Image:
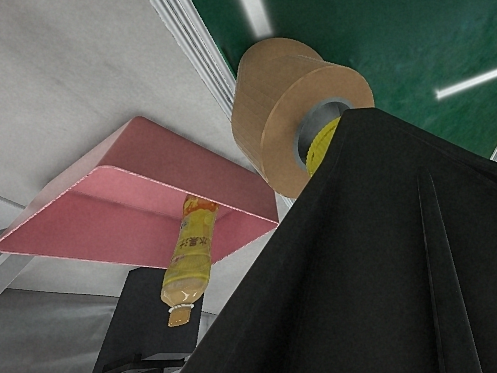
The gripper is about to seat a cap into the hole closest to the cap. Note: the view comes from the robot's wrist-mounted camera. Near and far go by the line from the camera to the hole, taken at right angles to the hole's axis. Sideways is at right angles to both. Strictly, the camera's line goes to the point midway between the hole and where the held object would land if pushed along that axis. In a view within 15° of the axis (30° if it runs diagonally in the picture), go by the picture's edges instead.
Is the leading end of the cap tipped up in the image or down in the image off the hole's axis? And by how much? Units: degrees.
Up, 7°
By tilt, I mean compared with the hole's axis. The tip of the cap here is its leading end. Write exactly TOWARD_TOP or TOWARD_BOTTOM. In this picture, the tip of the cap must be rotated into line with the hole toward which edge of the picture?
TOWARD_BOTTOM
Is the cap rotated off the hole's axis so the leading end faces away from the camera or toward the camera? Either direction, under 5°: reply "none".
none
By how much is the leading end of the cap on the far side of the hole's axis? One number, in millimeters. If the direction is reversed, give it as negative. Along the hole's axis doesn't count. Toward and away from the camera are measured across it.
-8.0
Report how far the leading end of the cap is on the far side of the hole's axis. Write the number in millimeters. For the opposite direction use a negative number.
-8.0
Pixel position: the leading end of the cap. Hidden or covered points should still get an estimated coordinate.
(342, 150)
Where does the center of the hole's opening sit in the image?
(329, 136)
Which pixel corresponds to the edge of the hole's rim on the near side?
(305, 121)
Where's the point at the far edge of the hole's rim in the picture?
(347, 147)
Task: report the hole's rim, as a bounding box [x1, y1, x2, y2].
[297, 101, 354, 168]
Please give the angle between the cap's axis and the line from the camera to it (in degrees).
49°
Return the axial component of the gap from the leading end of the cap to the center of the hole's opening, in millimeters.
17.6 mm
